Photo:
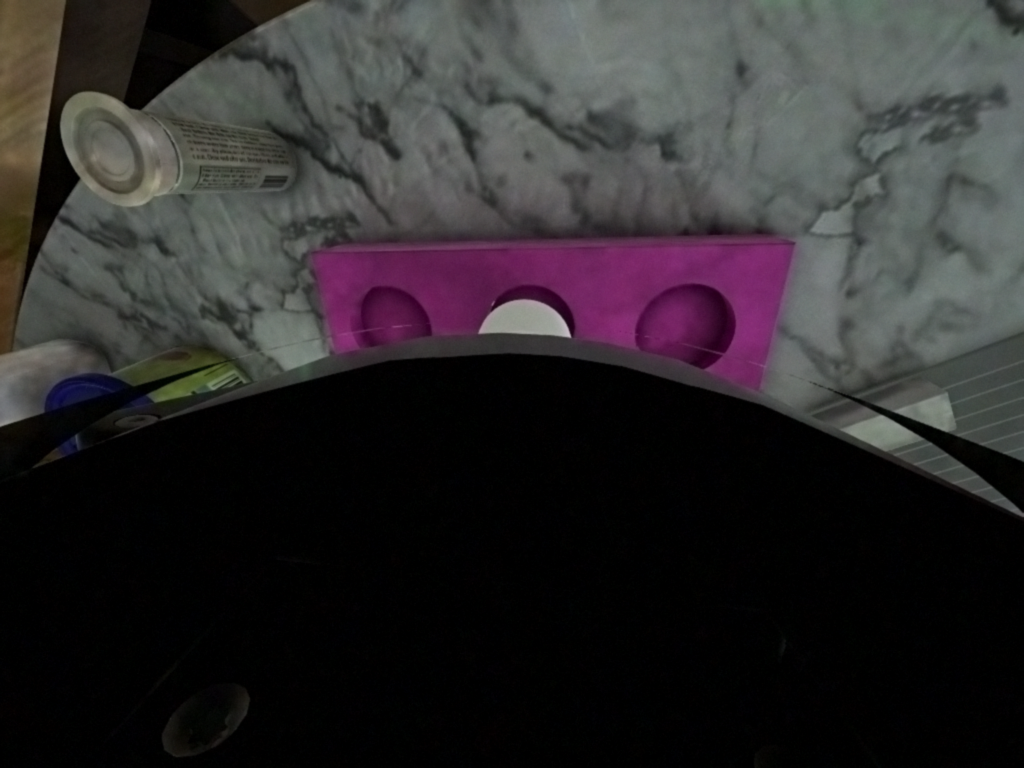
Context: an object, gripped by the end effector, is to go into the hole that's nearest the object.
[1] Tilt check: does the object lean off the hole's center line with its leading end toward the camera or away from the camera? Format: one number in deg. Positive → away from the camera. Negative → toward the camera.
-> +2
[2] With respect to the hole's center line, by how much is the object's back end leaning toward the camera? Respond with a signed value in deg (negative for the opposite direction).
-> +2
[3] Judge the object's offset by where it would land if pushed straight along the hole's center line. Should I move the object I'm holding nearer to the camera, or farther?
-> I should move it nearer.
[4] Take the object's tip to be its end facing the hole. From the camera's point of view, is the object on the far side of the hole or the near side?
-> The far side
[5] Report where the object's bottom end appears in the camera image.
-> (524, 345)
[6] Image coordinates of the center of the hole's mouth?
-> (529, 330)
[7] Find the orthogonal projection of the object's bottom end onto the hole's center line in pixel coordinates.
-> (525, 341)
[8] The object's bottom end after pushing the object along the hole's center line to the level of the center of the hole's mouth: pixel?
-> (528, 333)
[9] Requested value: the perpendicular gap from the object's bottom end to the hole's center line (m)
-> 0.0019 m
